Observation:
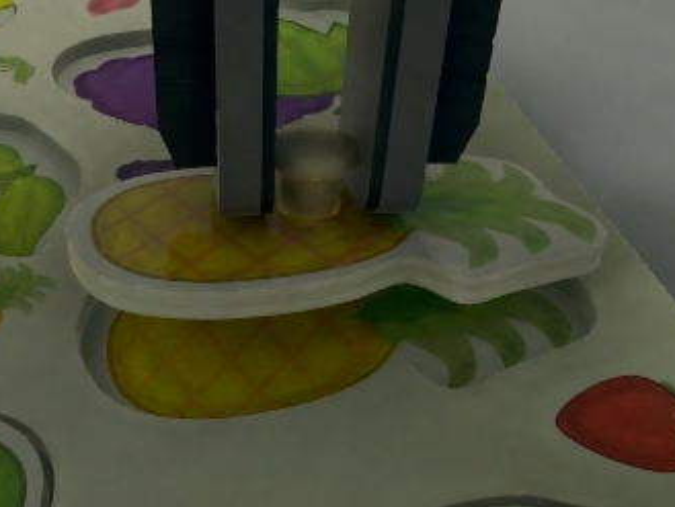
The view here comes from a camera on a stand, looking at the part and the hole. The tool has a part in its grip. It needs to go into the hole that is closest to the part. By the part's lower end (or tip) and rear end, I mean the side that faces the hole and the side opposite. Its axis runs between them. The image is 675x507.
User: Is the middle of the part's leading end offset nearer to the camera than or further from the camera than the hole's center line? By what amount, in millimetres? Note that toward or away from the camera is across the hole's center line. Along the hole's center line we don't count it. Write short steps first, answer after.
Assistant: Lower end at [328, 240], hole at [326, 296]
Gap along the axis ≈ 9.7 mm
Pushed straight in, it lands at [326, 296]
Its miss has a component of 0.8 px further from the camera
Scale that way ≈ 4.74 px/mm
Offset = 0.8 / 4.74 = 0.2 mm
So: 0.2 mm further

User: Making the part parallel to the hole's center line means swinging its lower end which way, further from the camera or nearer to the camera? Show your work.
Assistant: If it were straight, the part would be seen about 52° from end-on
It's seen about 64° from end-on
Its rear end leans 64 - 52 = 12° further from the camera, so its lower end points nearer to the camera
So: further

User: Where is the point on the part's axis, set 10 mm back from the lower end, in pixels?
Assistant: [333, 168]

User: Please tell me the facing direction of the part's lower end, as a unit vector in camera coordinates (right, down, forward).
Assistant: [-0.01, 0.83, 0.56]

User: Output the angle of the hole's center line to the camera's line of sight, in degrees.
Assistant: 49

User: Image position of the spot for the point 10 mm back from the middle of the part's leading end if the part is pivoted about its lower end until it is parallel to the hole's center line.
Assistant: [330, 176]

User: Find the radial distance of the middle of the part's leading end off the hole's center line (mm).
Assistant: 0.2
